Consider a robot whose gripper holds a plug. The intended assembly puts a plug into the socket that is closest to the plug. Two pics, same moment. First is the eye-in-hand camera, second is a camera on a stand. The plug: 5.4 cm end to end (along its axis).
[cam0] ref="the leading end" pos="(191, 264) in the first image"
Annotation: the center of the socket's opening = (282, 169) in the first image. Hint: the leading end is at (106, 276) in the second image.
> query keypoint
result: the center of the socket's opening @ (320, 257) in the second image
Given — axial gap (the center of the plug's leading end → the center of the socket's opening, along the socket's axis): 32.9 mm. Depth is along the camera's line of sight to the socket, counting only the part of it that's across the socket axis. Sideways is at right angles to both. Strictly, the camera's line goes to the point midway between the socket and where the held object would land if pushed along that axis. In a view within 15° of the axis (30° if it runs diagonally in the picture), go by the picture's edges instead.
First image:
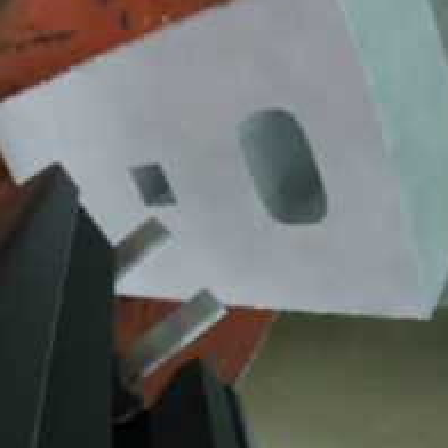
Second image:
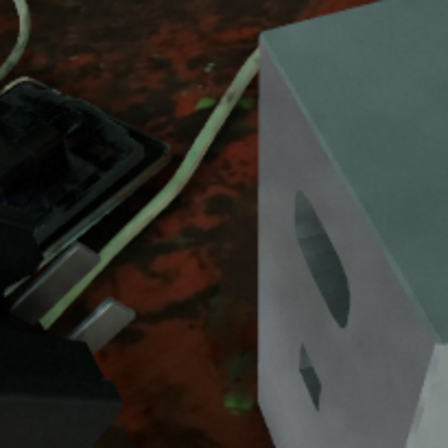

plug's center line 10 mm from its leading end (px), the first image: (129, 312)
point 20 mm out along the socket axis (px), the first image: (221, 229)
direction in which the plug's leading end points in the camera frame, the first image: [0.79, -0.61, 0.06]
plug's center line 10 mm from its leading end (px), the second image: (61, 319)
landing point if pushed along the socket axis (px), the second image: (316, 223)
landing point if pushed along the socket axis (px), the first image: (303, 153)

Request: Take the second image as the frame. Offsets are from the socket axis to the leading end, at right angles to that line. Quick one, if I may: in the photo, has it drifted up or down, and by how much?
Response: Up, 5.3 mm

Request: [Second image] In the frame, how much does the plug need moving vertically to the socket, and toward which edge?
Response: 5.3 mm, toward the bottom edge

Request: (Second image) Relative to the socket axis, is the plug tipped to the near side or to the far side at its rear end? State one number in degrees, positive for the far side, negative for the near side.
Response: 17.8

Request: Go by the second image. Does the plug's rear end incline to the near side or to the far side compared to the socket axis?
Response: far side

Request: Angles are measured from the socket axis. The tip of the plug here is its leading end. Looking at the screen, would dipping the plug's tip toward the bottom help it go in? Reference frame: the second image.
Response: Yes

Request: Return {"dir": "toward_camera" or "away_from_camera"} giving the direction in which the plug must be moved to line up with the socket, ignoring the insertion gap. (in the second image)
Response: {"dir": "away_from_camera"}

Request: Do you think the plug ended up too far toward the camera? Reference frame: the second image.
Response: Yes
